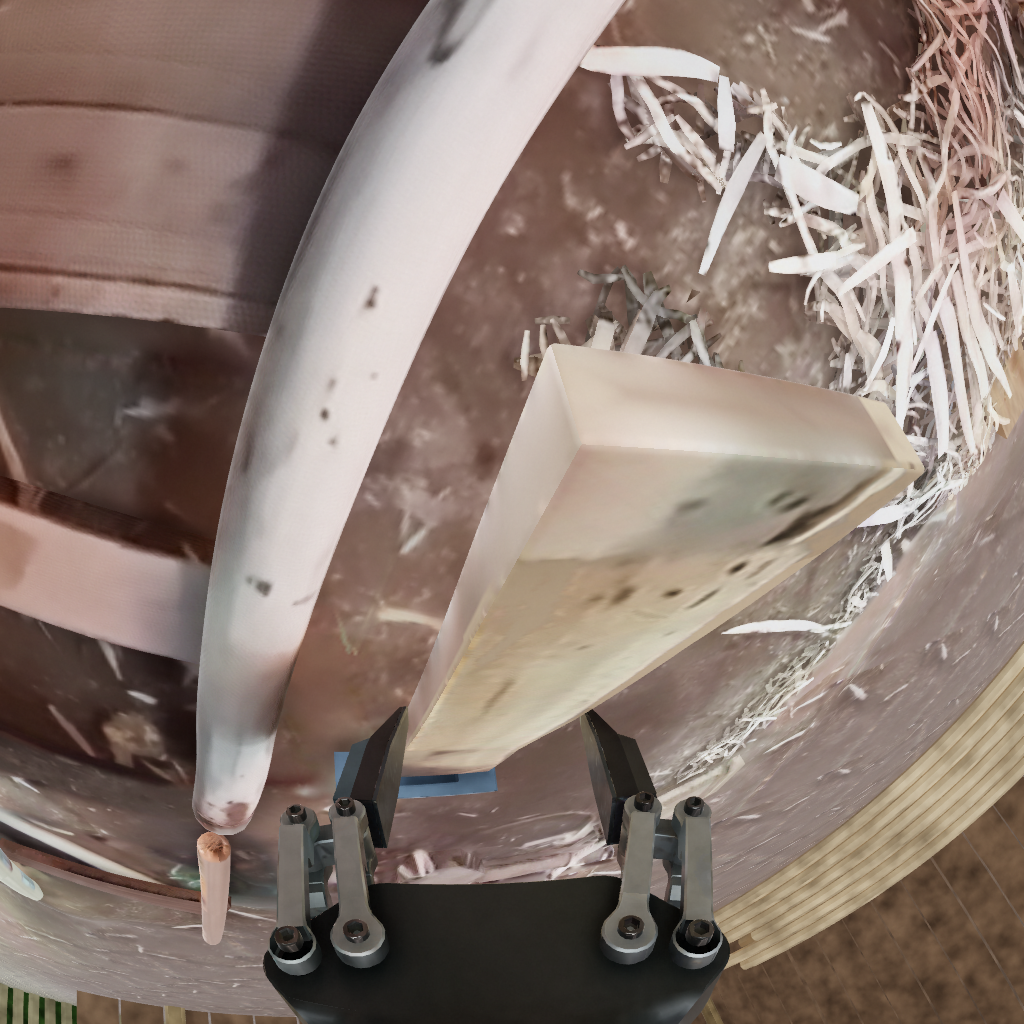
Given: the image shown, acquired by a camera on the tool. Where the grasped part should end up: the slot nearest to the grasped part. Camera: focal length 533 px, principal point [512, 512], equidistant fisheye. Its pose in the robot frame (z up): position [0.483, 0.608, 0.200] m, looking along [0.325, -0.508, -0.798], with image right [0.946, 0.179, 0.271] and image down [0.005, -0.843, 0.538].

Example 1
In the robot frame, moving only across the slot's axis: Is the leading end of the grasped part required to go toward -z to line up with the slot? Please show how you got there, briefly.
Move to the right ≈ -18.5 mm, along [0.98, -0.04, 0.17]
Move toward the bottom of the picture ≈ 6.0 mm, along [-0.17, -0.43, 0.88]
z: -18.5 × 0.17 + 6.0 × 0.88 = 2.1 mm
=> no
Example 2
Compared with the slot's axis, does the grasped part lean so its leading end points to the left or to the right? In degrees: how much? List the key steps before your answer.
Leading end at [441, 764]
50 mm back along its center line: [453, 753]
If it were straight, that would be at [452, 756]
The difference has a component of 1.0 px to the right
At about 1.86 px/mm, that's 1.0 / 1.86 = 0.5 mm
Its rear end leans asin(0.5 / 50) = 1° that way, so its leading end points to the left
=> left, 1°
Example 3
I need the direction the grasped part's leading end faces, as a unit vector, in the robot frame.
[0.02, -0.91, -0.41]
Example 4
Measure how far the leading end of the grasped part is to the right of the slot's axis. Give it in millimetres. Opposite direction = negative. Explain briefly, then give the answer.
Leading end at [441, 764], slot at [410, 772]
Gap along the axis ≈ 11.7 mm
Pushed straight in, it lands at [439, 765]
Its miss has a component of 28.9 px to the right
Scale that way ≈ 1.56 px/mm
Offset = 28.9 / 1.56 = 18.5 mm
=> 18.5
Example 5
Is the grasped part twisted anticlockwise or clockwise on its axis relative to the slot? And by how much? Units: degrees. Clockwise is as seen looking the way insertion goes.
0°
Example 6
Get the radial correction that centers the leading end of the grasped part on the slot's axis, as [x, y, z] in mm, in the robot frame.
[-19.2, -1.9, 2.2]
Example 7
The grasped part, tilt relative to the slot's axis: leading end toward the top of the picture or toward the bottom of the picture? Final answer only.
down
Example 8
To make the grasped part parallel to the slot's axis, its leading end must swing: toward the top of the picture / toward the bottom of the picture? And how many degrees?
up, 2°
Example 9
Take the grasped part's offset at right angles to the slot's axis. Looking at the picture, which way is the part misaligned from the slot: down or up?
Up
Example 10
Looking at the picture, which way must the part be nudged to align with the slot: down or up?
Down
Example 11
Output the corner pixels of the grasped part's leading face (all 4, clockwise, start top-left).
[393, 755], [486, 750], [489, 771], [395, 777]
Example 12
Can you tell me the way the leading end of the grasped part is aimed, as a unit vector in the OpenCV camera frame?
[-0.25, 0.55, 0.80]
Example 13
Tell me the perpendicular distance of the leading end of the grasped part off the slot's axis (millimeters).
19.4 mm
